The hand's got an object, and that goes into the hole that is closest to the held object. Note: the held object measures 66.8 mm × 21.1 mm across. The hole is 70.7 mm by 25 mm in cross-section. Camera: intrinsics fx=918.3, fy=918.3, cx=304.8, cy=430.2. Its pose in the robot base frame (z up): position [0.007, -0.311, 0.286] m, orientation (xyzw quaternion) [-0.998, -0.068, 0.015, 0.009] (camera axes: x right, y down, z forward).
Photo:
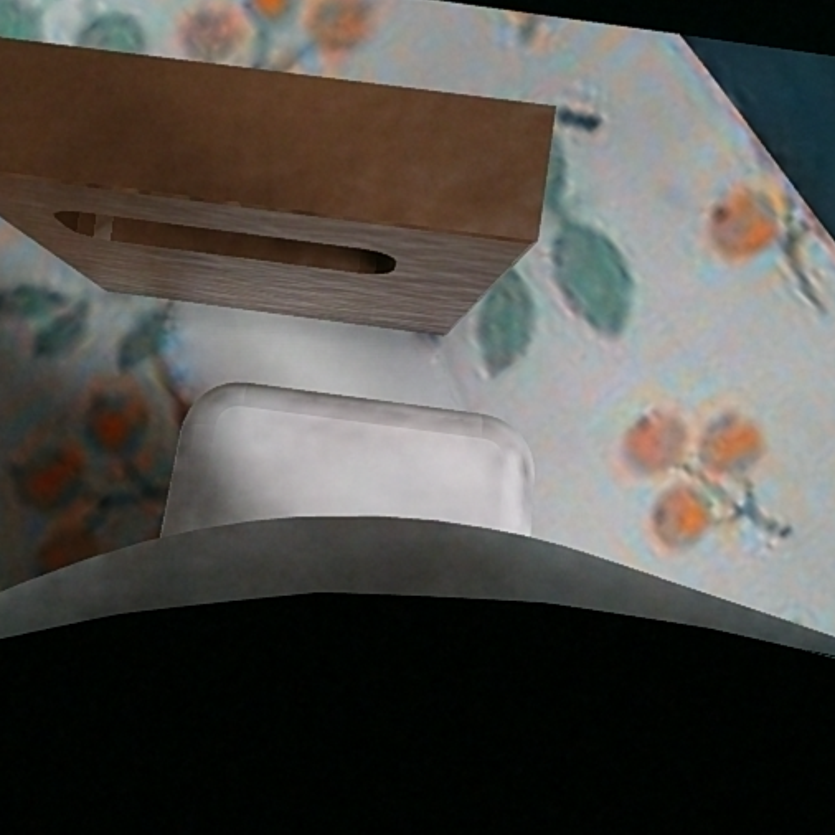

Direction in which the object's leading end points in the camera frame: [0.14, -0.93, 0.34]
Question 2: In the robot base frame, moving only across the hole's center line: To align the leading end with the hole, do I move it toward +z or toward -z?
-z
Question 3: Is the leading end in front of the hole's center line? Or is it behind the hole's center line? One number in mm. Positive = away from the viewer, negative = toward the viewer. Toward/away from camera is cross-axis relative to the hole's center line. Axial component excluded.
-12.8
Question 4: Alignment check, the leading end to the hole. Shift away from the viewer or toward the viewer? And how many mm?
12.8 mm away
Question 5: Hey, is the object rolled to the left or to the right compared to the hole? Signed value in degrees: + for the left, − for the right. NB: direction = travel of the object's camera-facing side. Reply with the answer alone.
-1
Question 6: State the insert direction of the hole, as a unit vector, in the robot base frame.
[0.00, 1.00, 0.00]
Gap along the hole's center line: 30.3 mm
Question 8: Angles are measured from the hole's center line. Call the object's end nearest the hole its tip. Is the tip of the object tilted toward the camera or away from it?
away
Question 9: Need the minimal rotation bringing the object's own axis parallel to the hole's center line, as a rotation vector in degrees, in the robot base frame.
[19, 0, 0]
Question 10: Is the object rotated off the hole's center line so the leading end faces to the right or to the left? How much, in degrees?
1 degree right
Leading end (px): (363, 406)
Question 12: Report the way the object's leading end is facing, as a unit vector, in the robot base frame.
[0.00, 0.94, -0.33]
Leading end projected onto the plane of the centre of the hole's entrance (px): (384, 253)
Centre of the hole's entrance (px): (227, 244)
